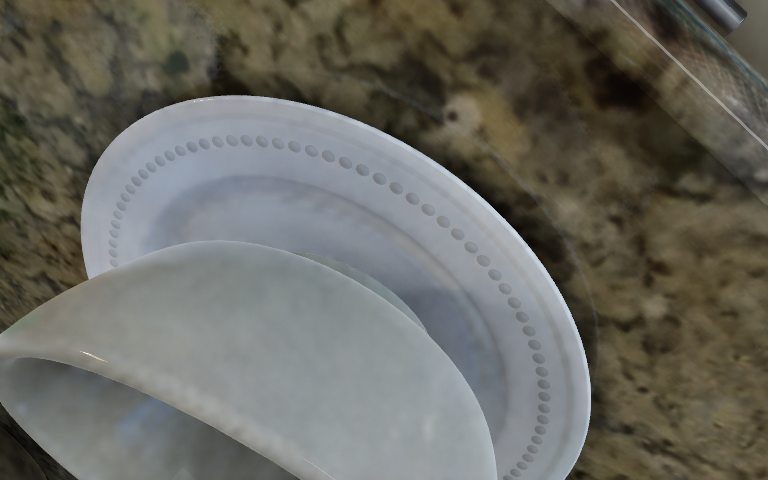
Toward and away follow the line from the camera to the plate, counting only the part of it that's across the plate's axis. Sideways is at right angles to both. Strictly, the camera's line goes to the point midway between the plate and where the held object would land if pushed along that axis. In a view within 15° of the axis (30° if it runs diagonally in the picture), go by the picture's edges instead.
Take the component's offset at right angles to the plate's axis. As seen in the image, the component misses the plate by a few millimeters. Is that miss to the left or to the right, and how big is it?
To the right, 0.9 mm
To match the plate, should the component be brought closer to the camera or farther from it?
Farther
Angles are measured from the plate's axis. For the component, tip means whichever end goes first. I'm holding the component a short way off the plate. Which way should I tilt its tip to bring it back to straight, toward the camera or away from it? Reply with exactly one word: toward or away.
away
